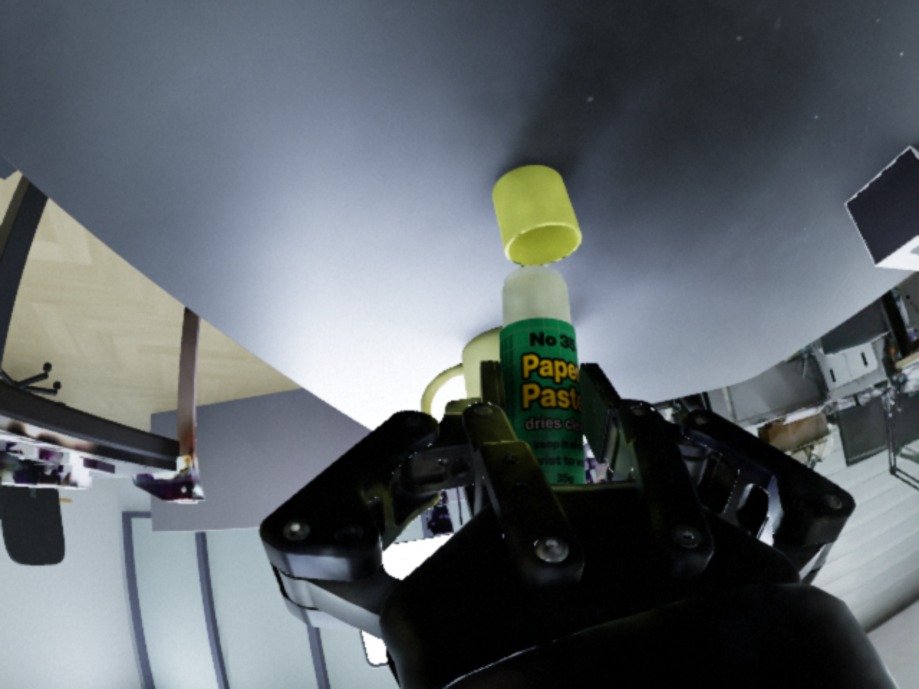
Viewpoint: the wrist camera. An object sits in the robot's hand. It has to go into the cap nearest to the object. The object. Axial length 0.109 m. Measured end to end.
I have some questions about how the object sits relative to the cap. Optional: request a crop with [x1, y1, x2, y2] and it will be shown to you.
[410, 180, 740, 510]
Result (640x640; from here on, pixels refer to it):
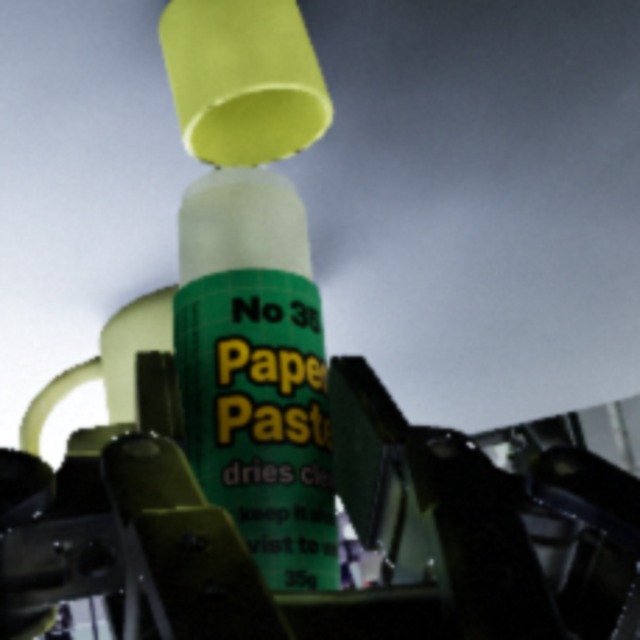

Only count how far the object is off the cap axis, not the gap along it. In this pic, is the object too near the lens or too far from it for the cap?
Too far

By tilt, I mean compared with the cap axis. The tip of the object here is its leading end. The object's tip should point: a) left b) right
a

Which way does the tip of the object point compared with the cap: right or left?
Right

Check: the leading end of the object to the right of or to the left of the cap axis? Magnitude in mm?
7.3 mm left

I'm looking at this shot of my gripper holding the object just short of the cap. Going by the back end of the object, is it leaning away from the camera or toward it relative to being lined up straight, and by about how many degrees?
Toward the camera, 5.3°
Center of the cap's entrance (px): [259, 129]
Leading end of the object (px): [239, 196]
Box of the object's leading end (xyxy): [181, 164, 297, 225]
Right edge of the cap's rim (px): [327, 112]
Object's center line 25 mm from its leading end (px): [246, 303]
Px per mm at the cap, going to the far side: 2.6
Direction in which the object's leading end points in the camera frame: [0.02, -0.92, 0.40]
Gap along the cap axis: 4.7 mm
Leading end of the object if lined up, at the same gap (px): [264, 149]
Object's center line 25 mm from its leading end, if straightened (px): [265, 304]
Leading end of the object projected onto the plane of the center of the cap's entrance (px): [235, 177]
